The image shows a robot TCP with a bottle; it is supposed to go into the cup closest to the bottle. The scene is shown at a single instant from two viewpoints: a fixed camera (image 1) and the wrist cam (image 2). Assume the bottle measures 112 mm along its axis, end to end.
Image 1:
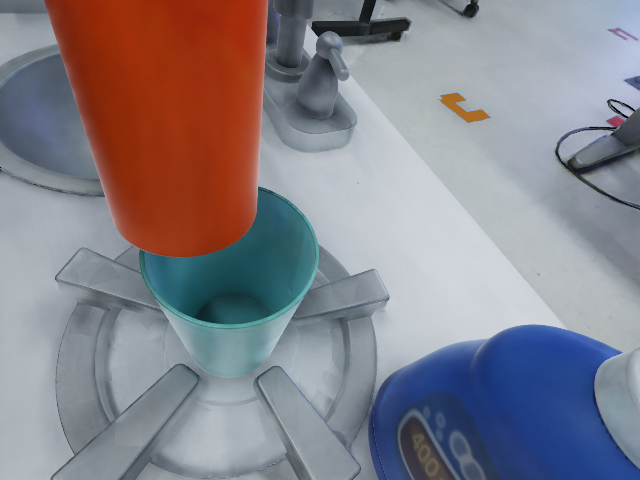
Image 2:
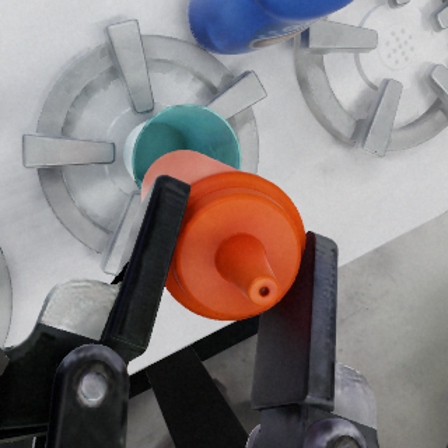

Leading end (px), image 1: [188, 209]
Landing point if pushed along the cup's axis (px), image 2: [177, 189]
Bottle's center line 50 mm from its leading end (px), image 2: [204, 217]
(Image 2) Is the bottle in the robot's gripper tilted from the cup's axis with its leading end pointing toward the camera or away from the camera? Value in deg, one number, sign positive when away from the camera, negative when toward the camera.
7
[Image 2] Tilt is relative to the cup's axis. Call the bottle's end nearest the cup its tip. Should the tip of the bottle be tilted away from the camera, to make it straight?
No
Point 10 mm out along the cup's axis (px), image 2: [195, 163]
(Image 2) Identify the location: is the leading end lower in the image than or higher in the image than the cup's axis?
Lower
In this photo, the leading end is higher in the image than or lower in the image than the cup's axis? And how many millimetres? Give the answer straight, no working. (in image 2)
Lower, 12.9 mm
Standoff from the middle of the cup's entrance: 9.0 mm
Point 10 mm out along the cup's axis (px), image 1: [235, 223]
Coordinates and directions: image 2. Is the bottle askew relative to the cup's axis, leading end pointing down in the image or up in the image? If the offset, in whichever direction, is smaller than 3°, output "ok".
Up
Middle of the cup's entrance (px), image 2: [188, 161]
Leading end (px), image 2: [183, 192]
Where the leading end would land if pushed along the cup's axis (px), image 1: [191, 229]
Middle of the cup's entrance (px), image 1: [234, 245]
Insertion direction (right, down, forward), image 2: [-0.23, -0.14, 0.96]
